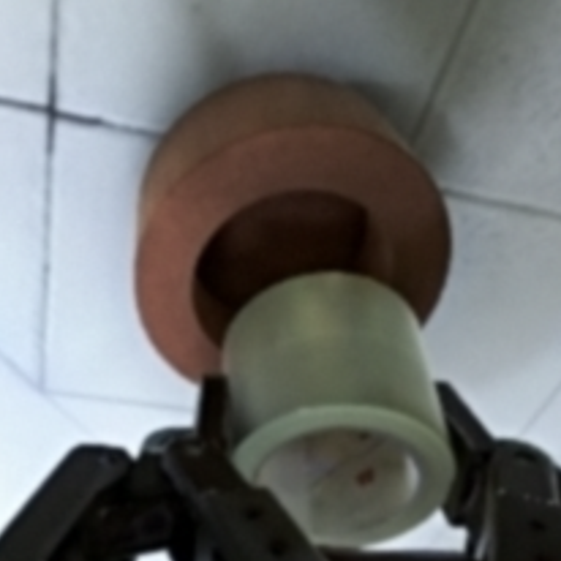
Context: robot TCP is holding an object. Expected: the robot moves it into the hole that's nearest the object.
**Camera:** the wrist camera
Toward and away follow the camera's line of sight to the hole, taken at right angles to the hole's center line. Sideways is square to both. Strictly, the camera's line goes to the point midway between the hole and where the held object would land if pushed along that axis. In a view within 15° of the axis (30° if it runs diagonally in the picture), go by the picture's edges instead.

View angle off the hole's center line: 33.6 degrees
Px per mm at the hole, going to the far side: 3.0
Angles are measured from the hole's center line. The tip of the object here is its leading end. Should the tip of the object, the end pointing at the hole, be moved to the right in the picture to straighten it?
No
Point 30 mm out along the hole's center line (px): (311, 353)
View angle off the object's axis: 41.0 degrees
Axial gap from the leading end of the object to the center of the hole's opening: 10 mm
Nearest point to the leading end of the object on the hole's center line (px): (297, 309)
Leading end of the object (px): (319, 356)
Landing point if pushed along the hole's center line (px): (312, 335)
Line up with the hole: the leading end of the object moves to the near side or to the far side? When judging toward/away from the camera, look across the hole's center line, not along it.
Near side
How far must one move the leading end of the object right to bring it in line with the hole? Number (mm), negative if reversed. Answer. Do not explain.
-2
